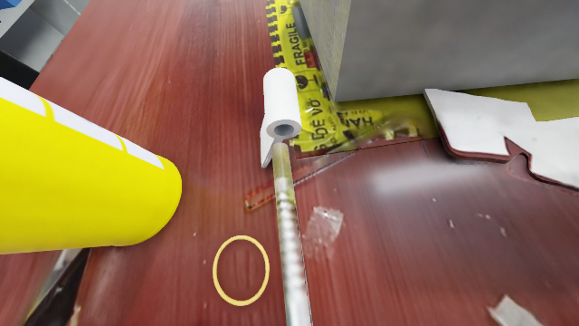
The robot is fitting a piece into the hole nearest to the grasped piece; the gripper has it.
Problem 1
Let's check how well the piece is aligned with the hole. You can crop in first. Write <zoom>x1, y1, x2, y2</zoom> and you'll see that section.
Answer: <zoom>200, 120, 320, 240</zoom>
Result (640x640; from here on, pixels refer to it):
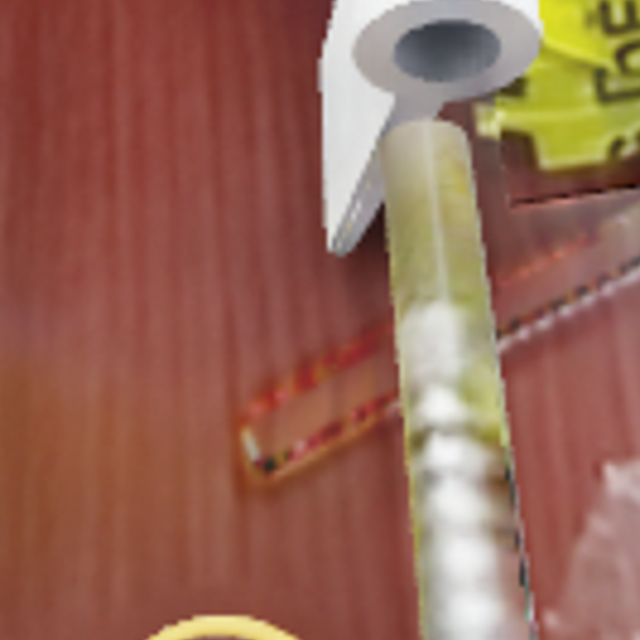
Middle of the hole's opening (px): (447, 52)
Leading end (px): (424, 145)
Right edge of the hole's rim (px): (501, 48)
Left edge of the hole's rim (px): (392, 57)
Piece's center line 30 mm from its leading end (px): (468, 511)
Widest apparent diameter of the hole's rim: 110 px
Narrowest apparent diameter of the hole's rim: 61 px
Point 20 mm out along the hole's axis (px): (468, 266)
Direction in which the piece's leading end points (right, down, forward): [-0.13, -0.87, 0.47]
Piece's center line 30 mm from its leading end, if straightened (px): (455, 519)
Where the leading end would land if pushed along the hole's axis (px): (416, 52)

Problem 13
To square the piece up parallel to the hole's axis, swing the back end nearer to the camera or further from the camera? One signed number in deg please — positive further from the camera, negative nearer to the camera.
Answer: 6.3

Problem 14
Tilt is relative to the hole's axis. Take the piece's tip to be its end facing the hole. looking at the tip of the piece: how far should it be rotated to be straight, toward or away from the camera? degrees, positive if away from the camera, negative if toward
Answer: -6.3°
